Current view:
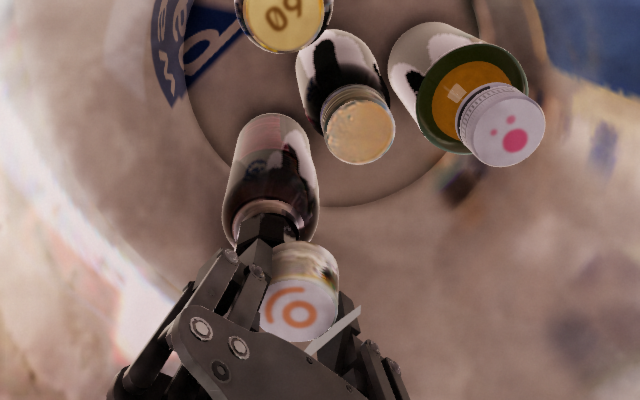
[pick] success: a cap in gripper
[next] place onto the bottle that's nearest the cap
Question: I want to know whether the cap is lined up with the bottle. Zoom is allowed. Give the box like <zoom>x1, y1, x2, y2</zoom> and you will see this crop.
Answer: <zoom>160, 130, 380, 350</zoom>
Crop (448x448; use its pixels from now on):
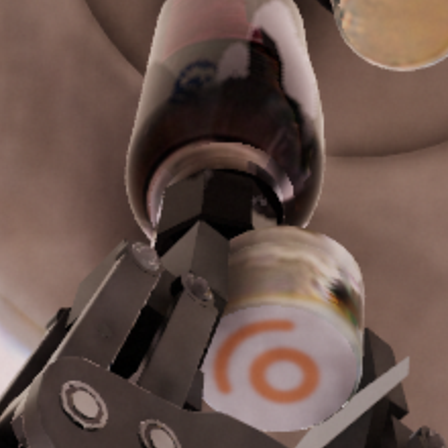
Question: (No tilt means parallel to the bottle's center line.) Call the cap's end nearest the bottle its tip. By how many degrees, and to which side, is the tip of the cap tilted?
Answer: 4° to the right
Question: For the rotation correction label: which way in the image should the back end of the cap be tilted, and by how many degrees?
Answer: Right, 4°
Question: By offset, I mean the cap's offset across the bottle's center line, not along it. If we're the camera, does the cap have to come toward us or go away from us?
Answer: away from us
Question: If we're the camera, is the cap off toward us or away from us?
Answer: toward us
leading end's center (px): (281,295)
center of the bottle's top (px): (211,267)
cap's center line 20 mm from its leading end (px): (276,365)
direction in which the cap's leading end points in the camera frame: [0.00, -0.46, 0.89]
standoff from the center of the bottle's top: 12.5 mm
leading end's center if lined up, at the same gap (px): (208,306)
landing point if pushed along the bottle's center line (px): (280,256)
